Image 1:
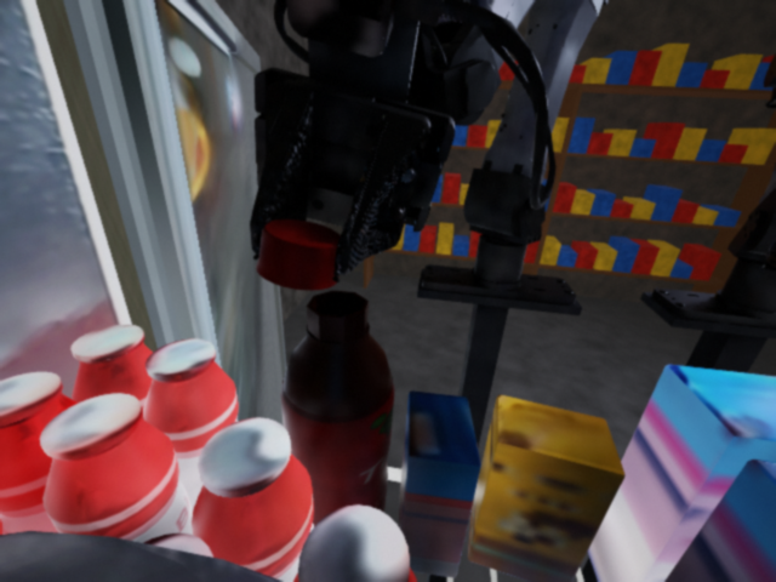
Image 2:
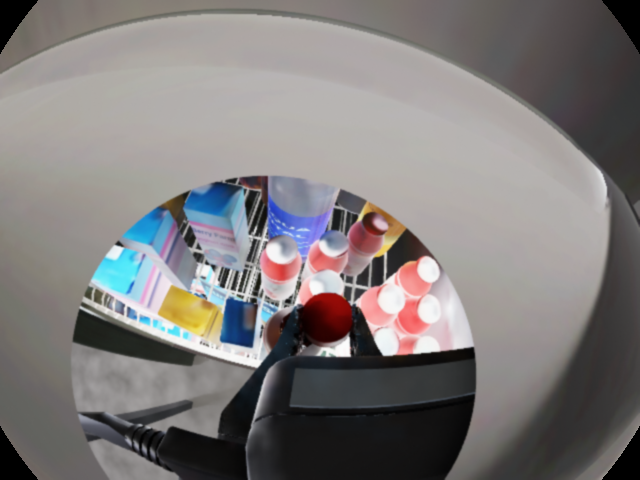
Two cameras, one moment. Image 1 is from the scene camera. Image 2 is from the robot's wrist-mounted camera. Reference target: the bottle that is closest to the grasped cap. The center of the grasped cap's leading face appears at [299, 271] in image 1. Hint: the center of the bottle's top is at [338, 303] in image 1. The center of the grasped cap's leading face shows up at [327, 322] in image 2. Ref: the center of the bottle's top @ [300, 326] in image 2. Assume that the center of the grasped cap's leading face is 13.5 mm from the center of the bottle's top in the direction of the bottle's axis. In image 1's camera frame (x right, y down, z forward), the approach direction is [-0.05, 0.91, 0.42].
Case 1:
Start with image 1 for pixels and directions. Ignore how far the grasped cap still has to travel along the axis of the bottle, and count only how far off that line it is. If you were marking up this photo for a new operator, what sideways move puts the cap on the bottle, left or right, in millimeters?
Right, 14.7 mm

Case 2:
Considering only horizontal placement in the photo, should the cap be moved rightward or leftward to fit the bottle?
It should be moved rightward.

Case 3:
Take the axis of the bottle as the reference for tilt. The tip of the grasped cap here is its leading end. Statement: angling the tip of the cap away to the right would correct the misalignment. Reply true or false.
true

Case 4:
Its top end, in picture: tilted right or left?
right

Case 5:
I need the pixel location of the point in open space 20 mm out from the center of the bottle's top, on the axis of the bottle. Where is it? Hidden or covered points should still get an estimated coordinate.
[337, 256]

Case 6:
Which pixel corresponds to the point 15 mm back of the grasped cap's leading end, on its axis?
[304, 234]

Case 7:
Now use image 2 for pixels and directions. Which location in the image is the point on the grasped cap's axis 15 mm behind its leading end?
[327, 316]

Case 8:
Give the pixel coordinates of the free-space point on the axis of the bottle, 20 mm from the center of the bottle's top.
[303, 320]

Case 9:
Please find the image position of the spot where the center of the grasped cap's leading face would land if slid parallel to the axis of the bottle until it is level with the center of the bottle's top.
[322, 326]

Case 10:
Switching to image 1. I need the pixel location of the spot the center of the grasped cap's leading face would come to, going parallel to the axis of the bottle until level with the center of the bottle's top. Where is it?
[300, 302]
